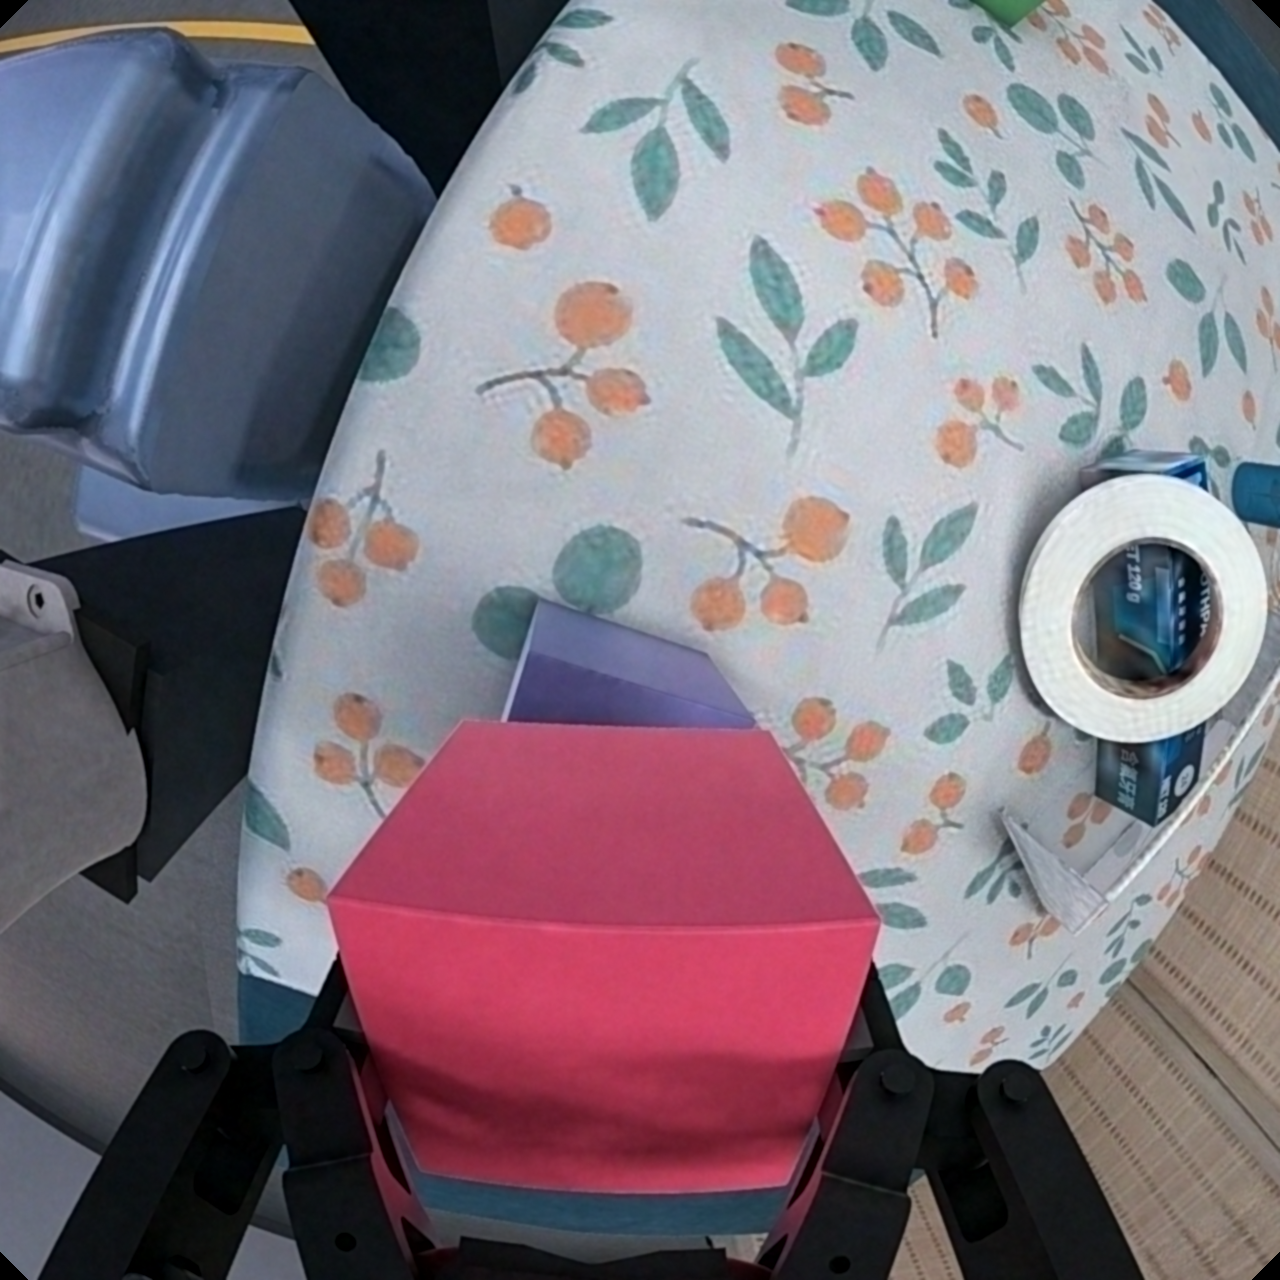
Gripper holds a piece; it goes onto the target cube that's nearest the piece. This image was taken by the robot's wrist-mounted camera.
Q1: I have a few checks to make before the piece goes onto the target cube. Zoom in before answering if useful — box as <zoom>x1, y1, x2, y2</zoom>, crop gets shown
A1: <zoom>240, 510, 960, 1230</zoom>
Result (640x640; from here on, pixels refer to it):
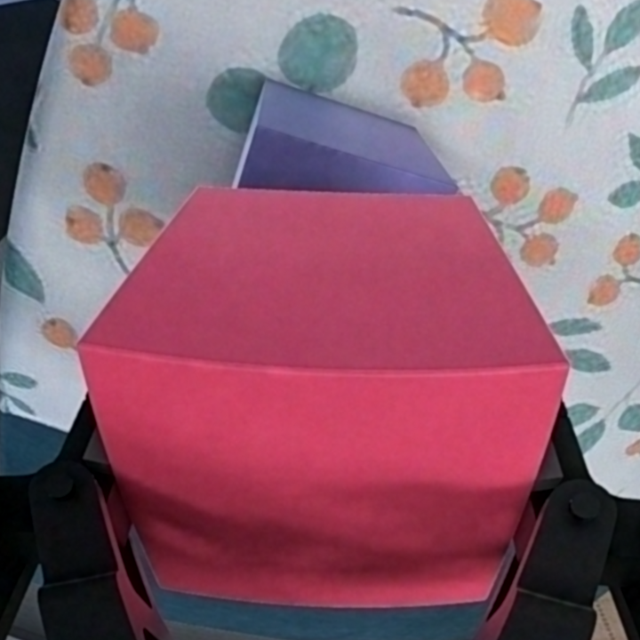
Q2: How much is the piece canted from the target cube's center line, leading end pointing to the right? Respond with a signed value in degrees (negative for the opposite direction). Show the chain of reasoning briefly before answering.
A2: Leading end at [331, 311]
50 mm back along its center line: [323, 443]
If it were straight, that would be at [349, 453]
The difference has a component of 23.8 px to the left
At about 5.09 px/mm, that's 23.8 / 5.09 = 4.7 mm
Its rear end leans asin(4.7 / 50) = 5° that way, so its leading end points to the right
=> 5
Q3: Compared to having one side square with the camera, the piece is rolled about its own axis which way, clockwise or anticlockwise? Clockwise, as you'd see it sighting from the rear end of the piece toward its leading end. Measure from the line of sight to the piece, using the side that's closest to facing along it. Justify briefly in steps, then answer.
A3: Across its leading end, its midline runs from [205, 303] to [457, 312]
Square to the camera, that would run from [205, 300] to [457, 315]
So it's rolled about 2° anticlockwise
=> Anticlockwise
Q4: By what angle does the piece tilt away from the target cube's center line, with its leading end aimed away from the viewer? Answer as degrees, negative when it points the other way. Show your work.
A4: Leading end at [331, 311]
50 mm back along its center line: [323, 443]
If it were straight, that would be at [349, 453]
The difference has a component of 11.5 px toward the viewer
At about 3.03 px/mm, that's 11.5 / 3.03 = 3.8 mm
Its rear end leans asin(3.8 / 50) = 4° that way, so its leading end points away from the viewer
=> 4
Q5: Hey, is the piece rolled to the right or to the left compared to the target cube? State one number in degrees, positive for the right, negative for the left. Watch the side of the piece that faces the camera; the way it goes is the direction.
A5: -18
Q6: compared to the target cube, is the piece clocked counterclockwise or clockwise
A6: counterclockwise
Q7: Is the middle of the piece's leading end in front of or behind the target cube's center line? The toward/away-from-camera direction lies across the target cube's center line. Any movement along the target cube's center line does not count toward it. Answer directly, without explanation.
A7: In front
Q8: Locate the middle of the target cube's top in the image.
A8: [327, 249]
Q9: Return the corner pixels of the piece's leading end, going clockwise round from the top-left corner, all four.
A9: [197, 185], [472, 194], [443, 405], [216, 397]
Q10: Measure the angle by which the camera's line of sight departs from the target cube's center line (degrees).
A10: 30°
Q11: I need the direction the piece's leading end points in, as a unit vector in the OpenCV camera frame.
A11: [-0.01, -0.21, 0.98]
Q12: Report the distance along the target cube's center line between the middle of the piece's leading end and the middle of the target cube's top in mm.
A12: 41.2 mm
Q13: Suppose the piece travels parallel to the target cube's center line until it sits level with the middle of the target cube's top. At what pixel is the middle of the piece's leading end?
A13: [322, 240]
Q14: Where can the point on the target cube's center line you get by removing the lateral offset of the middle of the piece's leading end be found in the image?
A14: [336, 322]
